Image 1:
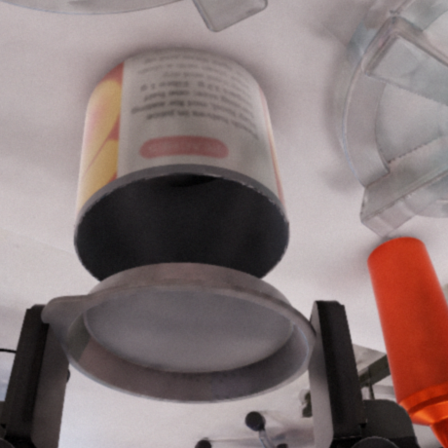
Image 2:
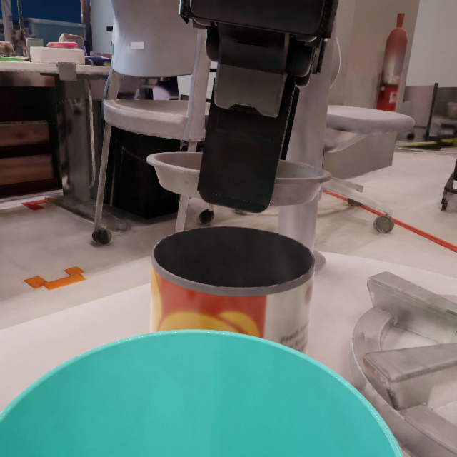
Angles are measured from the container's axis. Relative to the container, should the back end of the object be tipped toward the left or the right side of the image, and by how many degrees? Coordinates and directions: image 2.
Toward the left side, 3 degrees
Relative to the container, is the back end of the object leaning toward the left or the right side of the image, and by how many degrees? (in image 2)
Toward the right side, 3 degrees
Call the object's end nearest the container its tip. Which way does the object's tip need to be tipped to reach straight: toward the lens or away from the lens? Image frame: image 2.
Away from the lens, by 4°.
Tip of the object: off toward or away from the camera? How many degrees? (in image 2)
Toward, 4°
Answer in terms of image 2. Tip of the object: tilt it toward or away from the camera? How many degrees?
Away, 4°
